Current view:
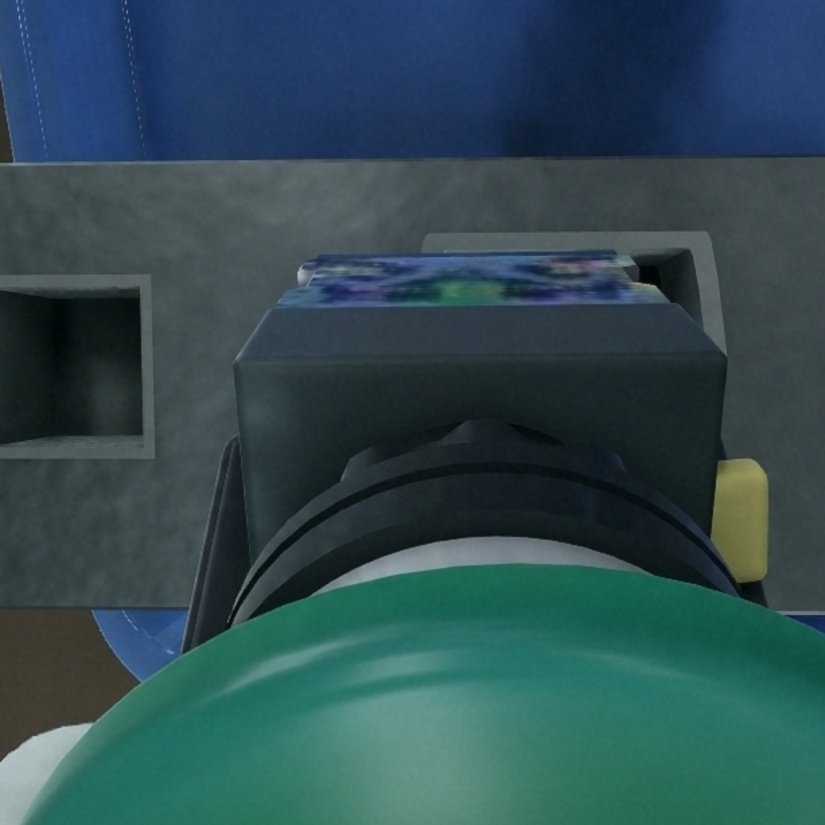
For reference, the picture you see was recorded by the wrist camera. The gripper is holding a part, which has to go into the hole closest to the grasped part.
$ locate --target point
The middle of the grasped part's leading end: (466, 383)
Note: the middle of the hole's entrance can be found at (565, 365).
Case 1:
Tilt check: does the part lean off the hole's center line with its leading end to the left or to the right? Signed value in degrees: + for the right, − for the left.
-1.2
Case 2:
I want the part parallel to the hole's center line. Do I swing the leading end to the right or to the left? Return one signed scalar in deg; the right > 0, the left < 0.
1.2
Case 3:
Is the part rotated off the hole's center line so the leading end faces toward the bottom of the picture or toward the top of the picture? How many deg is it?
Up, 17.5°
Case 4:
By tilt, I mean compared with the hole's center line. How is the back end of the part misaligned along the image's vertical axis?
Tilted down
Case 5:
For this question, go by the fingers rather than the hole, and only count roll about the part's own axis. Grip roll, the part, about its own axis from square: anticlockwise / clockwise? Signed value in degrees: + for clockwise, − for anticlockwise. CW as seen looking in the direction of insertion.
1.0
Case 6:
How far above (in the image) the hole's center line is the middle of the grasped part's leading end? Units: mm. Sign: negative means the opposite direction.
-1.9
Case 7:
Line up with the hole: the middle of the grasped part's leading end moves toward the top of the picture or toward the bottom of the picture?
Up
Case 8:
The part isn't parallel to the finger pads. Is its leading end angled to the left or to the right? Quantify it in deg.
Left, 0.5°
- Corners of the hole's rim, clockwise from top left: (425, 249), (708, 247), (704, 481), (426, 481)
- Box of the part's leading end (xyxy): [303, 250, 632, 504]
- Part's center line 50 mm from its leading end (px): (485, 657)
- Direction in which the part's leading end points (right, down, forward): [0.01, -0.36, 0.93]
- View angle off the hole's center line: 5.8°
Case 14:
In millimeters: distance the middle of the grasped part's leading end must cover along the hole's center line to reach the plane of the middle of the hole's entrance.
Can't tell exactly when looking along the axis: probably 31 to 46 mm. A look from the side would settle it.
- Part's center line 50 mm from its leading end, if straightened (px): (467, 400)
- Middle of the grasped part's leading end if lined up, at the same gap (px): (602, 365)
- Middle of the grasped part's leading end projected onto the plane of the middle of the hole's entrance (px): (466, 378)
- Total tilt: 17.5°
